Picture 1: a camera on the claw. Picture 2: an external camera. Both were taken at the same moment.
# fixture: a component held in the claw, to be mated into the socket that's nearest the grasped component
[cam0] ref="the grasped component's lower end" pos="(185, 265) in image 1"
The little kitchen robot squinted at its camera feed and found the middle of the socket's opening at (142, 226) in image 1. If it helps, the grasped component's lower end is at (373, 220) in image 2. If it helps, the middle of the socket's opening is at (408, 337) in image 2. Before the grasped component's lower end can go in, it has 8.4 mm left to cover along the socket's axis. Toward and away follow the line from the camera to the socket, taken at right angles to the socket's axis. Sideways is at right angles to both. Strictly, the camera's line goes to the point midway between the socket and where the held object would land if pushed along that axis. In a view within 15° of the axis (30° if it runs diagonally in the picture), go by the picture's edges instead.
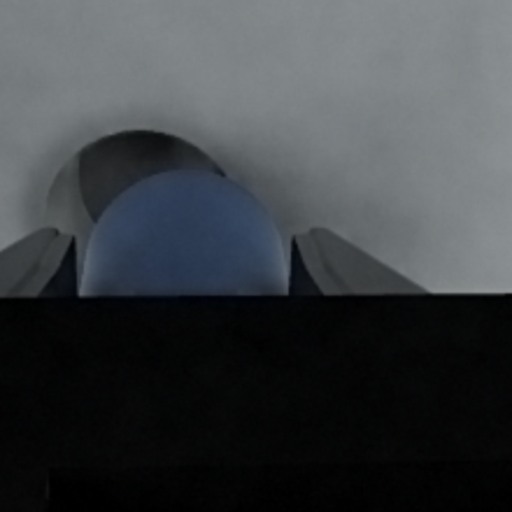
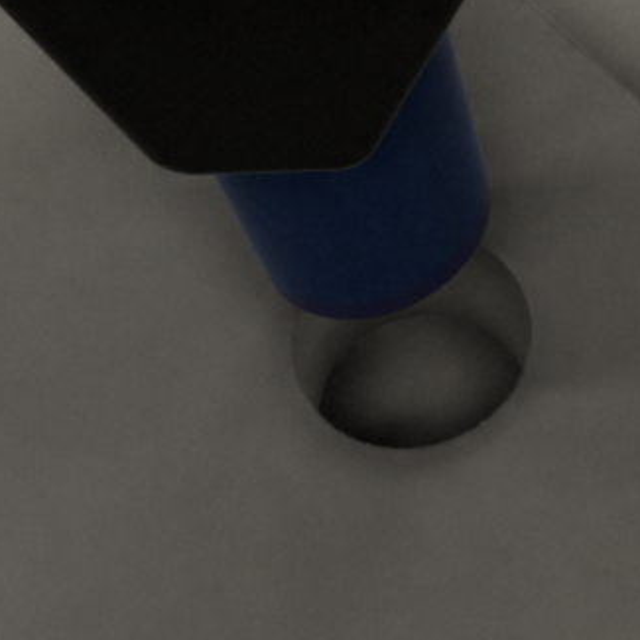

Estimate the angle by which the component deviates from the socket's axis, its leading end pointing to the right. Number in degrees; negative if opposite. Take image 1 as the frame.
-5.5
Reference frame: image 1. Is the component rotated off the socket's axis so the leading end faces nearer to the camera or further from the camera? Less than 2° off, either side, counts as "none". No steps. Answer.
further
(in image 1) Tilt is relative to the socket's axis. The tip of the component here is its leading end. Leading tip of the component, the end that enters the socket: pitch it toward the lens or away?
Toward the lens
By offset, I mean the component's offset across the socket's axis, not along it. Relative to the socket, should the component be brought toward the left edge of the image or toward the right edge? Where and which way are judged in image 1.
It should be brought toward the left edge.
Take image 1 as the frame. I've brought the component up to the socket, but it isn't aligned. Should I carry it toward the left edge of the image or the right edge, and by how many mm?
The left edge, 4.6 mm
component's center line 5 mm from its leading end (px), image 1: (184, 281)
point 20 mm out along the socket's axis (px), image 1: (94, 314)
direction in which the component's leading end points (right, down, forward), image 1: [-0.13, -0.07, 0.99]
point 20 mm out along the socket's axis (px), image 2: (381, 191)
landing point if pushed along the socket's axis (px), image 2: (385, 279)
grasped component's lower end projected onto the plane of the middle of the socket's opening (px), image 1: (201, 230)
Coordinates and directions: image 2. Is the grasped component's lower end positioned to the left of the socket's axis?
yes
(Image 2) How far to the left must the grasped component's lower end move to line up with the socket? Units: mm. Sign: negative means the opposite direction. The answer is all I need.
-0.9
